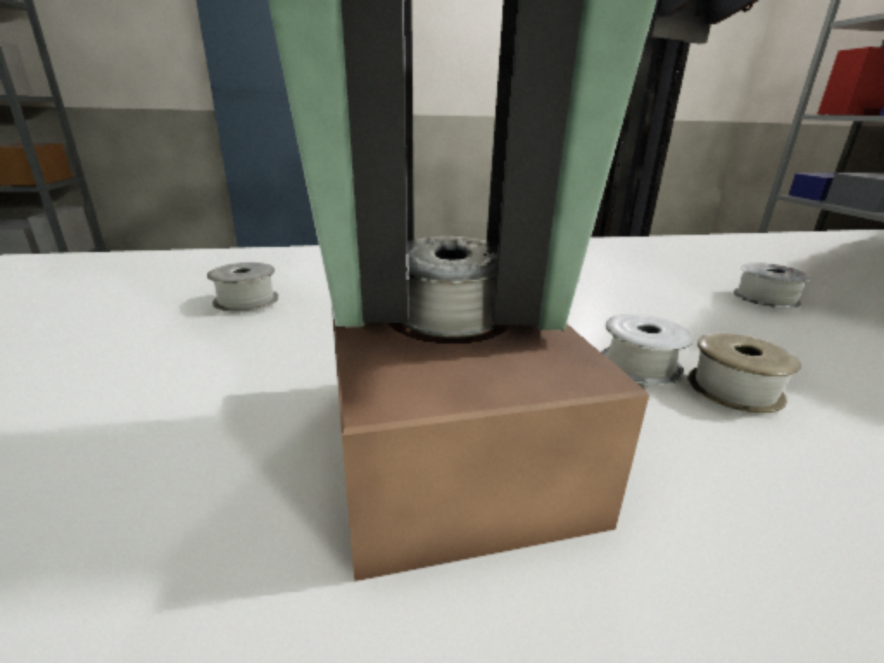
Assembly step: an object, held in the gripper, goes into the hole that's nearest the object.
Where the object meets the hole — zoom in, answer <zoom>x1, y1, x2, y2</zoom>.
<zoom>380, 200, 590, 410</zoom>
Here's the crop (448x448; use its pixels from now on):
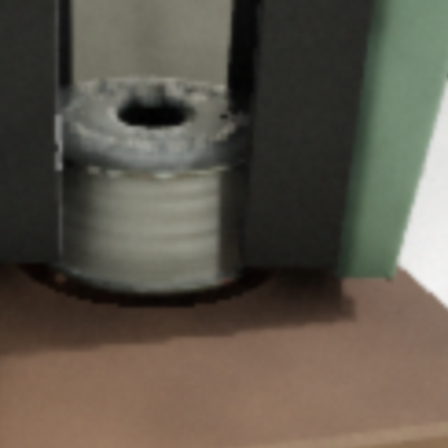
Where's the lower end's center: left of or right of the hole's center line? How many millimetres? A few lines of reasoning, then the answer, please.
Lower end at (147, 238), hole at (147, 246)
Gap along the axis ≈ 1.4 mm
Pushed straight in, it lands at (147, 253)
Its miss has a component of 0.5 px right
Scale that way ≈ 10.96 px/mm
Offset = 0.5 / 10.96 = 0.0 mm
Answer: 0.0 mm
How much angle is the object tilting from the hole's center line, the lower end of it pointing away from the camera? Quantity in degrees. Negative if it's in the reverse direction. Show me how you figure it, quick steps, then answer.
If it were straight, the object would be seen about 67° from end-on
It's seen about 63° from end-on
Its top leans 67 - 63 = 4° towards the camera, so its lower end points away from the camera
Answer: 4
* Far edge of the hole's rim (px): (148, 198)
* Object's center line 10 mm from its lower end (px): (151, 133)
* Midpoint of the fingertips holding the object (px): (148, 186)
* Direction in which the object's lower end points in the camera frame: [-0.02, 0.87, 0.50]
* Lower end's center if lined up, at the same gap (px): (147, 232)
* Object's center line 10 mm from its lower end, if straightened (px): (151, 130)
